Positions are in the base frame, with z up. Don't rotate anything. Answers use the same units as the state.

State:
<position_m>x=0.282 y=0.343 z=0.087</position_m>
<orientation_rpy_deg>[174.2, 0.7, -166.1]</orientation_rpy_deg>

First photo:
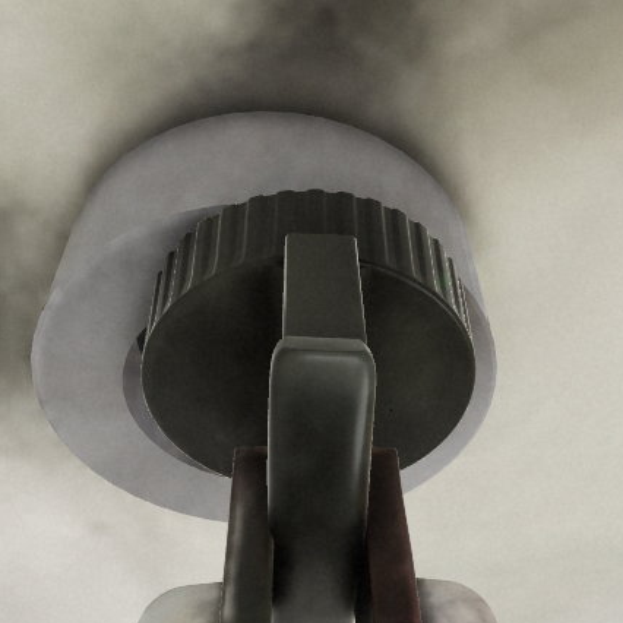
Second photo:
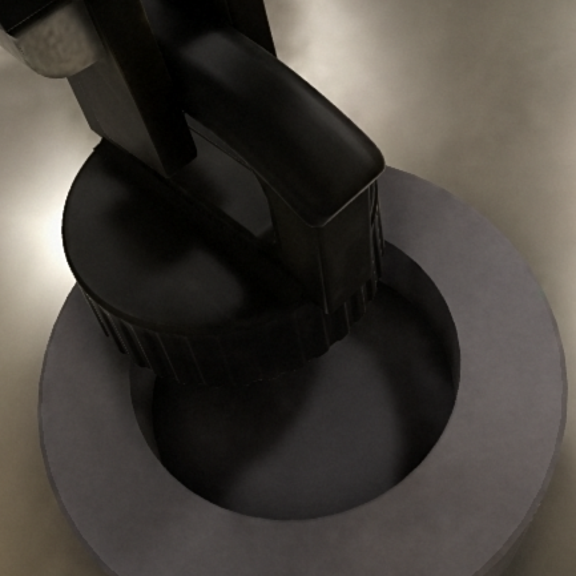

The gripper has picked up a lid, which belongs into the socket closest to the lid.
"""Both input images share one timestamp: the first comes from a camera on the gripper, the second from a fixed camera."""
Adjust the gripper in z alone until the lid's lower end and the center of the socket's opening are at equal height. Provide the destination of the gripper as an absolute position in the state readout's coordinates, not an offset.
x=0.282 y=0.343 z=0.085
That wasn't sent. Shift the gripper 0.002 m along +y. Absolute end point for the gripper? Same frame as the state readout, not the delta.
x=0.282 y=0.345 z=0.087
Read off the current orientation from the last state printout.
[174.2, 0.7, -166.1]
